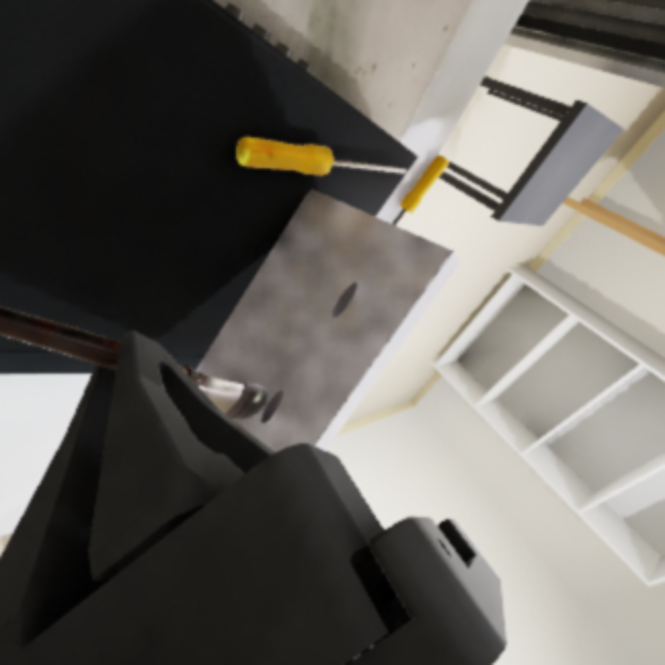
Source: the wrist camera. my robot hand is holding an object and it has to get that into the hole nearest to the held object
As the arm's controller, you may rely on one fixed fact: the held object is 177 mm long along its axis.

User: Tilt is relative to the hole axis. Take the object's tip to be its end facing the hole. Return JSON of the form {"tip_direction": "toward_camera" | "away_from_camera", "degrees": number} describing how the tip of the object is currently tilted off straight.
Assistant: {"tip_direction": "away_from_camera", "degrees": 10}
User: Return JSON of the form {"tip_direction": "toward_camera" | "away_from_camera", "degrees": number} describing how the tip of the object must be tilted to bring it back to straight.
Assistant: {"tip_direction": "toward_camera", "degrees": 10}
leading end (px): [262, 407]
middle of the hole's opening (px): [272, 407]
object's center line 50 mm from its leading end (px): [208, 389]
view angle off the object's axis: 29°
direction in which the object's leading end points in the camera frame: [0.43, 0.37, 0.82]
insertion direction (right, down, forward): [0.59, 0.25, 0.77]
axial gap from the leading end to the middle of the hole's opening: 11 mm
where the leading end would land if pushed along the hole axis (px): [274, 408]
